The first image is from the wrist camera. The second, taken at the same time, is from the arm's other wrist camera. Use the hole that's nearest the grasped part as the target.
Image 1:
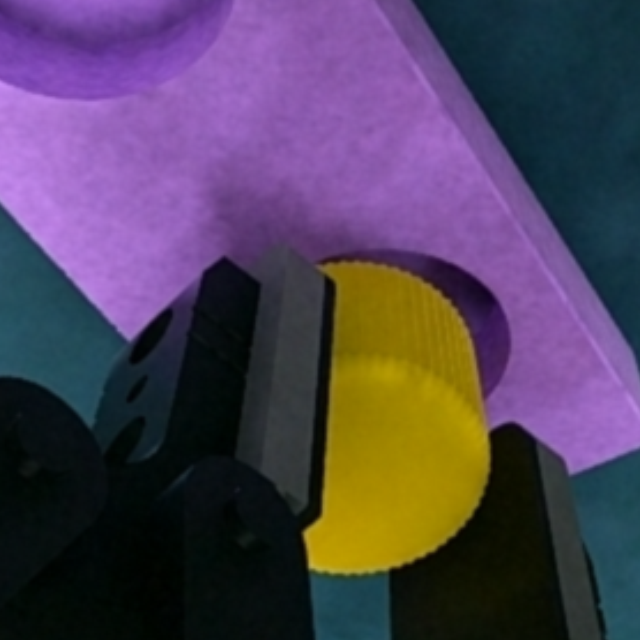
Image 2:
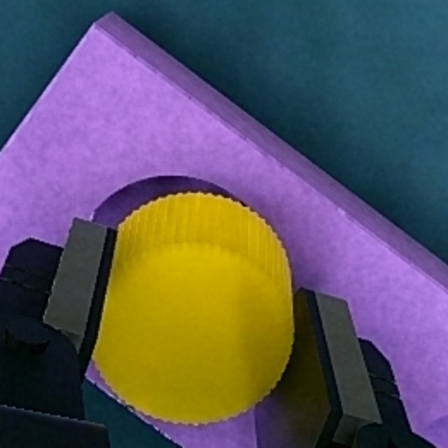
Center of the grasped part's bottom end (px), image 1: [349, 366]
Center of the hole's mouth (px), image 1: [376, 352]
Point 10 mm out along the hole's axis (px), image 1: [381, 415]
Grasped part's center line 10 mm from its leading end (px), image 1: [351, 421]
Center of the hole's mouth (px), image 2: [174, 275]
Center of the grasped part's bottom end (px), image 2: [194, 279]
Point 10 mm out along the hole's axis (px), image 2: [166, 296]
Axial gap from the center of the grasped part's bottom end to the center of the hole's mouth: 3.1 mm
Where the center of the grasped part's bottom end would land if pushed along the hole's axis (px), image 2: [196, 272]
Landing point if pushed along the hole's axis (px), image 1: [348, 347]

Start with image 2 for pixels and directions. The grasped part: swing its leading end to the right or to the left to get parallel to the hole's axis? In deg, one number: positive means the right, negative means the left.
6

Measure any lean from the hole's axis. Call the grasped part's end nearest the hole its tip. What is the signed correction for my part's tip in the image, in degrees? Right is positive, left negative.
6°

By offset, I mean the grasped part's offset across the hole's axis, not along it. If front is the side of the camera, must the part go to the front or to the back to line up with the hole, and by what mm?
To the back, 1.6 mm.

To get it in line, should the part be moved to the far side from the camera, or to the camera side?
To the far side from the camera, 1.6 mm.

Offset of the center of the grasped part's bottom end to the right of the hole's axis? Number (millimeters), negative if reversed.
3.2

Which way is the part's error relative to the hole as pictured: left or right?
Right

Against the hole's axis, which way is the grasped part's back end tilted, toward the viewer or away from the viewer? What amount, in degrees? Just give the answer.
Away, 6 deg

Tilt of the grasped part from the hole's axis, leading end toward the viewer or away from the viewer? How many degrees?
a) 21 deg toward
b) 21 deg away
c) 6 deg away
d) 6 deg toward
d

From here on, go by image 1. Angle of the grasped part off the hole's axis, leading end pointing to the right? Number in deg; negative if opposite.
0

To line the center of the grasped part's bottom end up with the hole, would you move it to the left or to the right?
Right

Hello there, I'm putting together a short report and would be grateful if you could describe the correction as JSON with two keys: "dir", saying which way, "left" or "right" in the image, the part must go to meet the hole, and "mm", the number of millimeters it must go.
{"dir": "right", "mm": 3.4}

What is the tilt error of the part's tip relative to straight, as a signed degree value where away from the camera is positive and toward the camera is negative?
+9°

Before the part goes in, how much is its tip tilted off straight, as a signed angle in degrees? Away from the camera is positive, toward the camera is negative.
+9°
